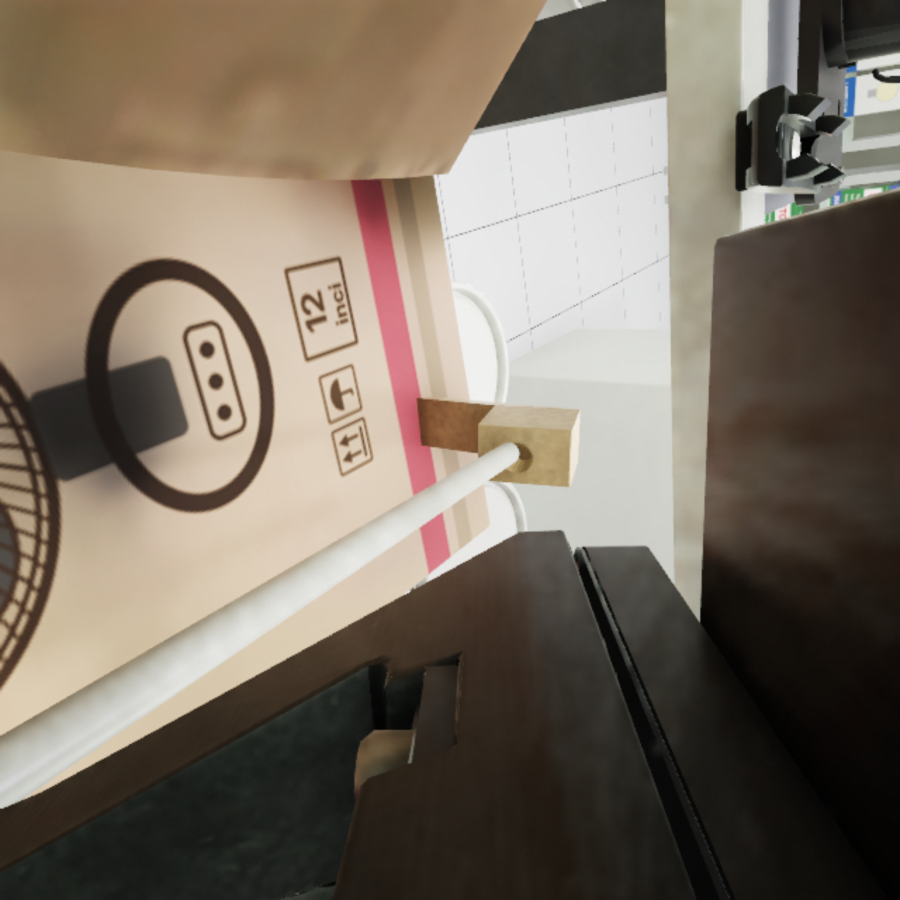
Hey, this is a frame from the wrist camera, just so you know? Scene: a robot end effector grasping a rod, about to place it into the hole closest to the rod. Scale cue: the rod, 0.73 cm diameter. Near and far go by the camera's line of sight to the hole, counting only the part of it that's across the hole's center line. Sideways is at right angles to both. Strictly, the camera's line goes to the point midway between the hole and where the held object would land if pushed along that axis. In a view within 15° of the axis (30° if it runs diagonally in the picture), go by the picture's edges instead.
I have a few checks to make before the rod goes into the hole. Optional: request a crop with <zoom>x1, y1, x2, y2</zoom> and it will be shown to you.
<zoom>430, 360, 580, 510</zoom>
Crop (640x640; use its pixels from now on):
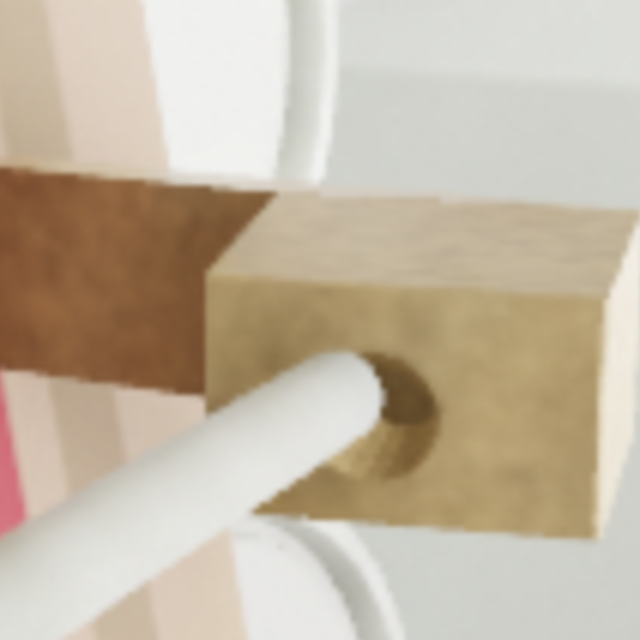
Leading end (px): x=337, y=395
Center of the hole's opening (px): x=371, y=417
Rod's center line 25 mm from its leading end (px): x=227, y=464
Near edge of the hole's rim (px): x=405, y=362
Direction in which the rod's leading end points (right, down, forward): [0.39, -0.19, 0.90]
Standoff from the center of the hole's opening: 0.0025 m
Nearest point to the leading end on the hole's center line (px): x=366, y=427
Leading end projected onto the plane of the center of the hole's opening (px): x=343, y=386
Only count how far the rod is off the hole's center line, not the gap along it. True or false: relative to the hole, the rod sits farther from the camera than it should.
False
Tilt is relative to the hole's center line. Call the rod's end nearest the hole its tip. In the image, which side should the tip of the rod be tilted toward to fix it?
Left
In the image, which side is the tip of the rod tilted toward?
Right
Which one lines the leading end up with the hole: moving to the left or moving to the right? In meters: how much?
0.0032 m right
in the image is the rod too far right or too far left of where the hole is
too far left
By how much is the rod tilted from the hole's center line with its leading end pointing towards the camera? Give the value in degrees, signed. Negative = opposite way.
-0.5
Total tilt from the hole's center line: 9.1°
